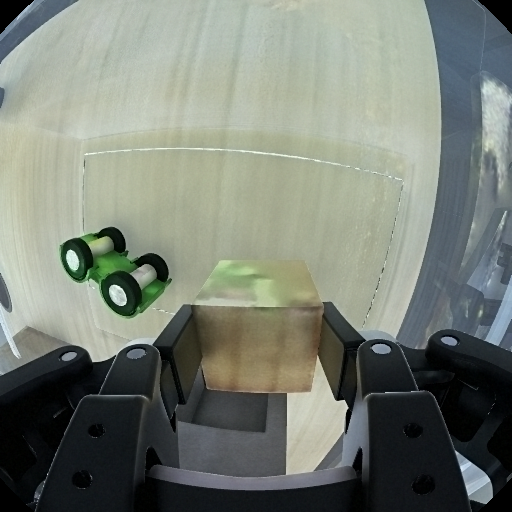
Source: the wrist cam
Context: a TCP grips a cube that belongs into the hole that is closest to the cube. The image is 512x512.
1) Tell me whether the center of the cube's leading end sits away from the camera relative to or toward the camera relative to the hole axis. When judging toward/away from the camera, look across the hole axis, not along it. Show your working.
Leading end at (261, 356), hole at (226, 391)
Gap along the axis ≈ 23.6 mm
Pushed straight in, it lands at (261, 385)
Its miss has a component of 3.6 px away from the camera
Scale that way ≈ 1.22 px/mm
Offset = 3.6 / 1.22 = 3.0 mm
So: Away
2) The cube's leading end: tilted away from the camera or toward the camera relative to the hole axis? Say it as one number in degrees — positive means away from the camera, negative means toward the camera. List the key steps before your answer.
If it were straight, the cube would be seen about 49° from end-on
It's seen about 48° from end-on
Its back end leans 49 - 48 = 1° toward the camera, so its leading end points away from the camera
So: 1
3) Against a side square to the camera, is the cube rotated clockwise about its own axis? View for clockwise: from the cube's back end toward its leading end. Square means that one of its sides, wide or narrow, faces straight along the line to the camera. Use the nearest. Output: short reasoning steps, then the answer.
Across its leading end, its midline runs from (217, 354) to (305, 356)
Square to the camera, that would run from (216, 356) to (305, 355)
So it's rolled about 3° clockwise
So: Yes
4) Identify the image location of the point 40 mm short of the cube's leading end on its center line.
(260, 290)
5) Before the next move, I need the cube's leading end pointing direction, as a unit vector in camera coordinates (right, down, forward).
[0.02, 0.96, 0.29]
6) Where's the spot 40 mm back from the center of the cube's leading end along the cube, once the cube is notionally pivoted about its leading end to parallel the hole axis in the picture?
(260, 289)
